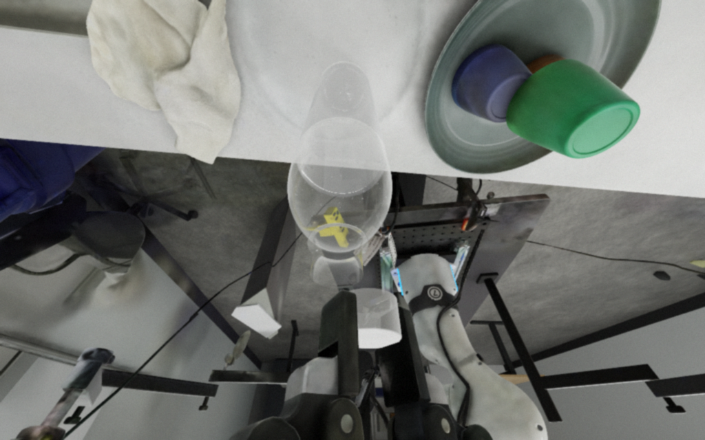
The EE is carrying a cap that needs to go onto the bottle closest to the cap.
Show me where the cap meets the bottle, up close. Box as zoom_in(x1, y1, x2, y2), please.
zoom_in(290, 200, 460, 370)
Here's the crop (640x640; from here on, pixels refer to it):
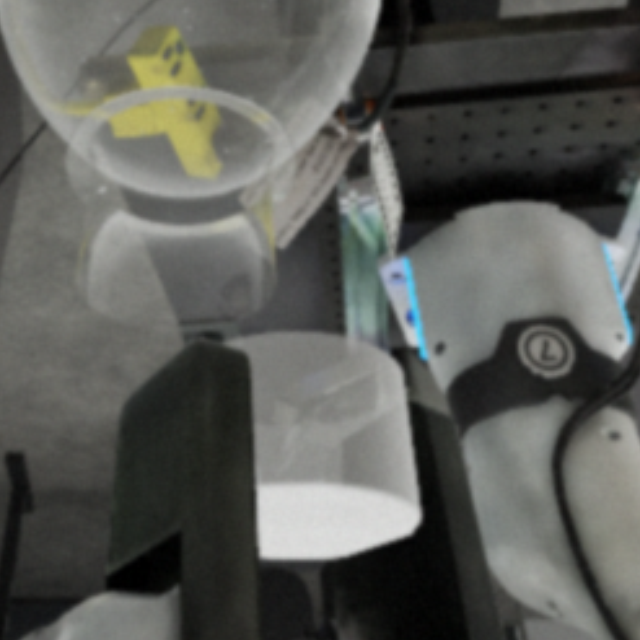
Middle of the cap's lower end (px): (293, 383)
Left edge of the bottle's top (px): (65, 176)
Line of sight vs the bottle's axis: 53°
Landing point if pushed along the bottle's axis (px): (283, 230)
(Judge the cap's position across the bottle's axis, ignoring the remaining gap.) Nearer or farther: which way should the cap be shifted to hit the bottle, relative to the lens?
Nearer
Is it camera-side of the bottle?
No.
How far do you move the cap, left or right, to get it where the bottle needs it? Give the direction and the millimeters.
15 mm left
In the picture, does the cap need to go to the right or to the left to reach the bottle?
It needs to go to the left.
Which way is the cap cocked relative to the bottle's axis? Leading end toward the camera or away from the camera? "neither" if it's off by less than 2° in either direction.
neither
